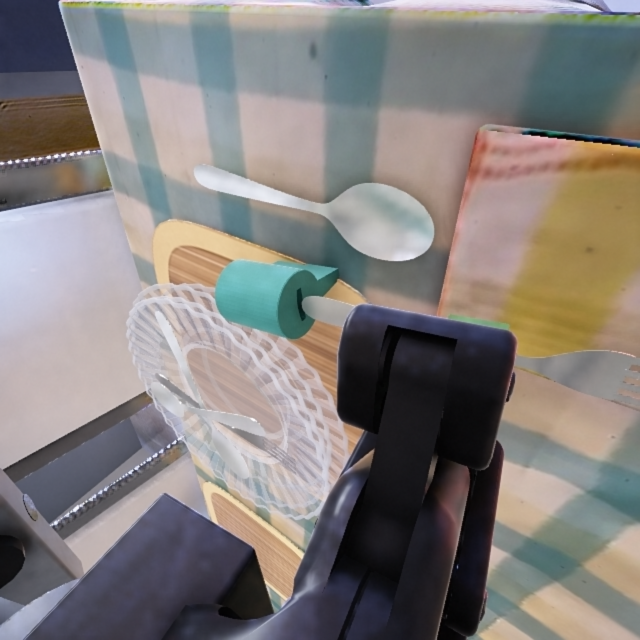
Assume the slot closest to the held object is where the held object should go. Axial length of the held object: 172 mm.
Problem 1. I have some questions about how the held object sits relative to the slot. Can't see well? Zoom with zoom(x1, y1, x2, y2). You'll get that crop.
zoom(270, 260, 370, 360)
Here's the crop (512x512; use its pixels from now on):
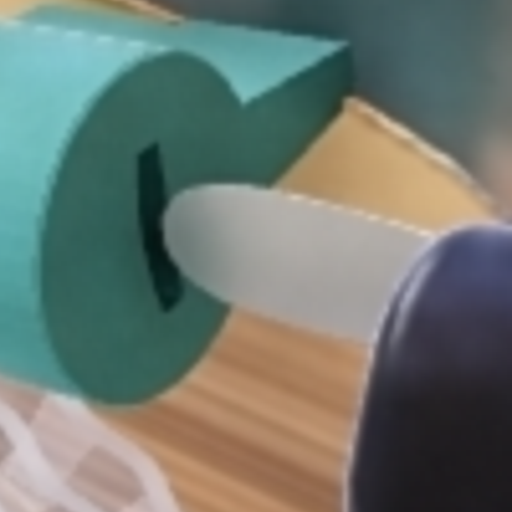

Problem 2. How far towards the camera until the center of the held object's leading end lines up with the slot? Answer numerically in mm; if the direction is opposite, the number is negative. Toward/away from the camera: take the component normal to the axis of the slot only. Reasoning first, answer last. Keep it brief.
Leading end at [164, 231], slot at [157, 232]
Gap along the axis ≈ 3.0 mm
Pushed straight in, it lands at [141, 226]
Its miss has a component of 16.2 px towards the camera
Scale that way ≈ 5.52 px/mm
Offset = 16.2 / 5.52 = 2.9 mm
Answer: -2.9

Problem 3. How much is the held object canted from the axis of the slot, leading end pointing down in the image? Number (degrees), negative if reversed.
0
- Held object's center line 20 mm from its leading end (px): [336, 271]
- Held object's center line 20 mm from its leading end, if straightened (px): [328, 269]
